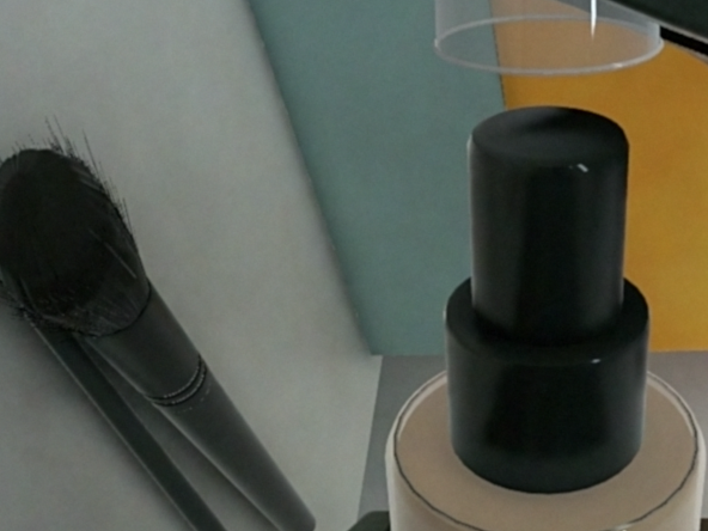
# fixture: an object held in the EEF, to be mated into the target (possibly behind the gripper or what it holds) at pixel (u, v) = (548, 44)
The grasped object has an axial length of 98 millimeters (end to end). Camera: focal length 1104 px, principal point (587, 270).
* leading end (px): (548, 130)
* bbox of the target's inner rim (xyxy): [438, 20, 657, 73]
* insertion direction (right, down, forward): [0.00, -0.90, -0.43]
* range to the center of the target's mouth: 11.1 cm
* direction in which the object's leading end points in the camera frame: [0.02, -0.86, -0.50]
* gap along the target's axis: 7.9 mm
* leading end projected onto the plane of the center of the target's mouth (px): (547, 51)
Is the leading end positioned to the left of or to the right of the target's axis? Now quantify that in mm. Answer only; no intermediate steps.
0.0 mm
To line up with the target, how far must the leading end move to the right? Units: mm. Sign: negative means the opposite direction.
0.0
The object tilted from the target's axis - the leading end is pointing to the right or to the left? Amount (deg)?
1° right
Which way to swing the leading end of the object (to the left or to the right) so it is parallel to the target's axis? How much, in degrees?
1° left
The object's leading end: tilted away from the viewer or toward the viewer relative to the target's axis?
toward
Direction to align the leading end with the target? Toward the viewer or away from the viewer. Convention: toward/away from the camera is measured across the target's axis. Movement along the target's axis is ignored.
away
